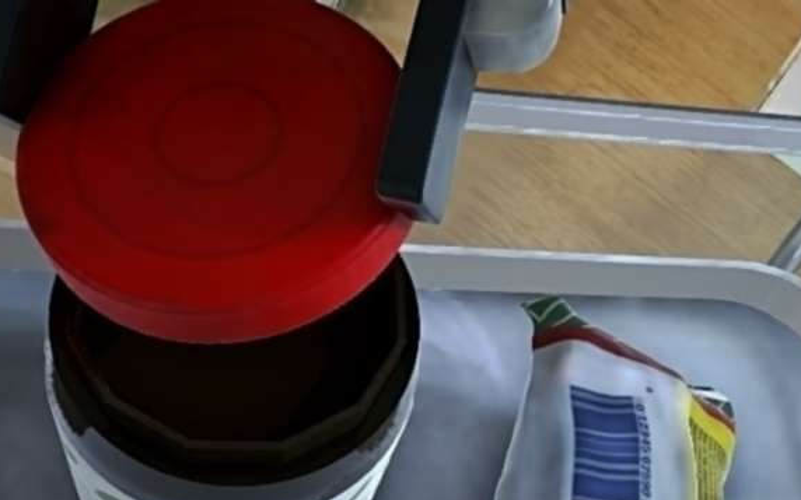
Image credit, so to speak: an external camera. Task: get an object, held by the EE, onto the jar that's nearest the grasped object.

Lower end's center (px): (233,173)
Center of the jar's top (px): (243,295)
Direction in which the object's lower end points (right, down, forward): [-0.03, 0.45, 0.89]
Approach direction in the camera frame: [-0.24, 0.43, 0.87]

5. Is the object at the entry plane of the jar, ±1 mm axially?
No
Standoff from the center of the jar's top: 13.1 mm
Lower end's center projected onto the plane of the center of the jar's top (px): (232,214)

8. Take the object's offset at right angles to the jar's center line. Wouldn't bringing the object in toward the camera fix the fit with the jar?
Yes

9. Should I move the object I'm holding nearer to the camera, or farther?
I should move it nearer.

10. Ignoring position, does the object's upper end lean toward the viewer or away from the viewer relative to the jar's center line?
Away

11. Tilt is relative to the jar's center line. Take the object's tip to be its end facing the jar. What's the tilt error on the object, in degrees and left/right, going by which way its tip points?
12° right

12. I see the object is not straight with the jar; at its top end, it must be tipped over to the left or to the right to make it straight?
It must be tipped to the right.
